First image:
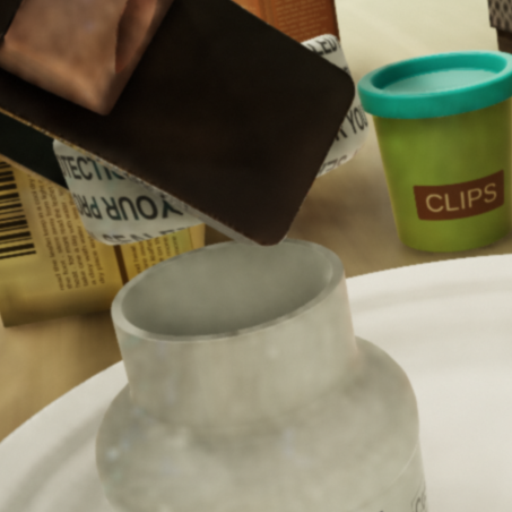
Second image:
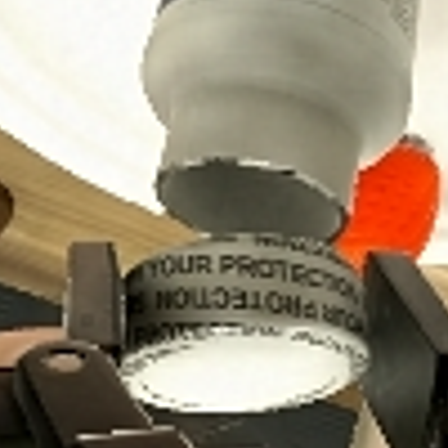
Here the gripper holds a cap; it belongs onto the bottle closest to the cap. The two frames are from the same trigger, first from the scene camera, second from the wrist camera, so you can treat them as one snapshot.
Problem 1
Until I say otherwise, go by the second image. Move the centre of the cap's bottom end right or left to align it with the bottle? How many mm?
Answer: Left, 0.4 mm
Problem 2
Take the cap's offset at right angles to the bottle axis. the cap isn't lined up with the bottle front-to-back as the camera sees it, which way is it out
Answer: back, away from the camera
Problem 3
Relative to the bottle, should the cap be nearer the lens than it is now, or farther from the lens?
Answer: Nearer
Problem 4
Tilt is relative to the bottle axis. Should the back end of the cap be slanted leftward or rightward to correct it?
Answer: It should be slanted leftward.
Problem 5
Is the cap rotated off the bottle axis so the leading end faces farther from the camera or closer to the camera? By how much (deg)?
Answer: Farther, 3°
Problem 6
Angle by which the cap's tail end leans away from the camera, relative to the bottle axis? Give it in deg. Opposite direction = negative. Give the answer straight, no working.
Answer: -3
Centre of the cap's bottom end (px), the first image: [233, 193]
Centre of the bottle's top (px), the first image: [226, 284]
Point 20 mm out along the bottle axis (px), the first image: [197, 143]
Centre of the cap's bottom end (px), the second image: [236, 285]
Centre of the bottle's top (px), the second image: [250, 208]
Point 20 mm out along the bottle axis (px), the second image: [225, 324]
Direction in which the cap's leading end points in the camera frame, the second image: [0.00, -0.87, 0.50]
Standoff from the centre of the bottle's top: 11.8 mm
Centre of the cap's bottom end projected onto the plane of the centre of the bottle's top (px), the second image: [251, 219]
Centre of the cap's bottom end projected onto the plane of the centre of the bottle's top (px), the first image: [248, 273]
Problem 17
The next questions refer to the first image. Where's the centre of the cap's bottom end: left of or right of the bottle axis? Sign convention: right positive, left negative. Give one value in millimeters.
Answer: 3.3
